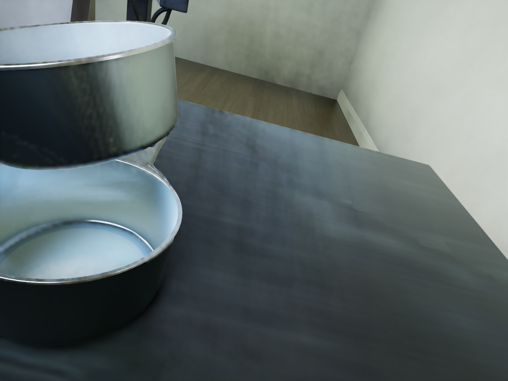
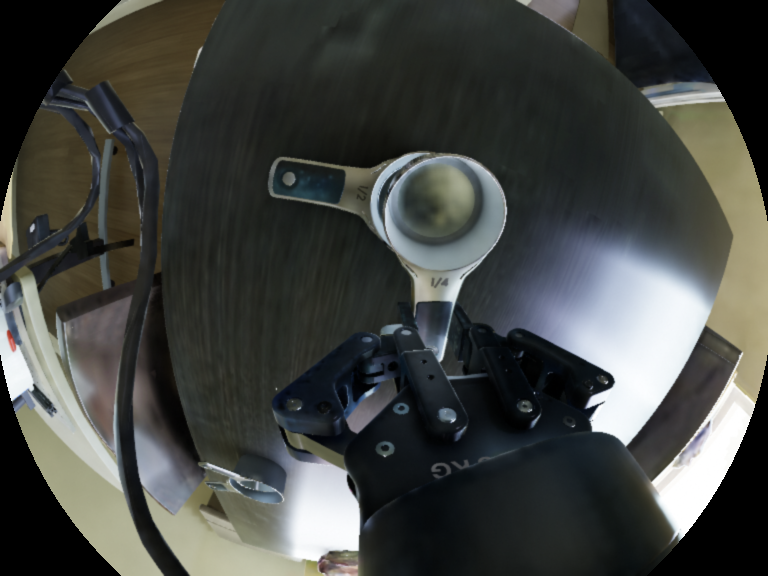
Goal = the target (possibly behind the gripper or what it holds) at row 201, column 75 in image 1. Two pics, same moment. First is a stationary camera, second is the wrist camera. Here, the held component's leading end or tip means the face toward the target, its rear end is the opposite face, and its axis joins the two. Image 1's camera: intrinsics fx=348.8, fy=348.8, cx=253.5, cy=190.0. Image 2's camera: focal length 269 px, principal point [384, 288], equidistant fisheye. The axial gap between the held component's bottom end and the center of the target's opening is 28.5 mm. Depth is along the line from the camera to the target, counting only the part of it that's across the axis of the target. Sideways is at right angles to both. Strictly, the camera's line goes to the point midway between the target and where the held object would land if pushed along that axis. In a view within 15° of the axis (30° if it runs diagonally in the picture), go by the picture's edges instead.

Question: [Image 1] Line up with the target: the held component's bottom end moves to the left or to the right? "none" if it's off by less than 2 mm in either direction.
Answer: left

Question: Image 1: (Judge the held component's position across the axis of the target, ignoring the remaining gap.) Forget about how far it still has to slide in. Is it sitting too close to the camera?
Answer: Yes

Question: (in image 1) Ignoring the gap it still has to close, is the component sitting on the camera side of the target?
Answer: Yes
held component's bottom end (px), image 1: [89, 128]
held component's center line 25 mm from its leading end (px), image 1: [63, 40]
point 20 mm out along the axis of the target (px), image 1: [74, 150]
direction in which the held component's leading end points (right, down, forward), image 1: [0.02, 0.83, 0.55]
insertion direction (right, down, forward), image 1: [-0.24, 0.83, 0.50]
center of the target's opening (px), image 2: [425, 206]
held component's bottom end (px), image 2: [436, 201]
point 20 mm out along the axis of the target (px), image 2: [431, 208]
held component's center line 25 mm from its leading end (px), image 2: [447, 217]
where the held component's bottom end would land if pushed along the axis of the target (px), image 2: [427, 199]
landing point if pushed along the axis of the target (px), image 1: [89, 204]

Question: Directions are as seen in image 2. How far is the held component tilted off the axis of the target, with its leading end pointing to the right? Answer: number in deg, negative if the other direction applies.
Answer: 0.3

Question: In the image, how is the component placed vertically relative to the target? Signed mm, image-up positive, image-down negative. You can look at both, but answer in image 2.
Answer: +5 mm

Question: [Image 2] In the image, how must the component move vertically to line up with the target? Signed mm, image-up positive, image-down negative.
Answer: -5 mm
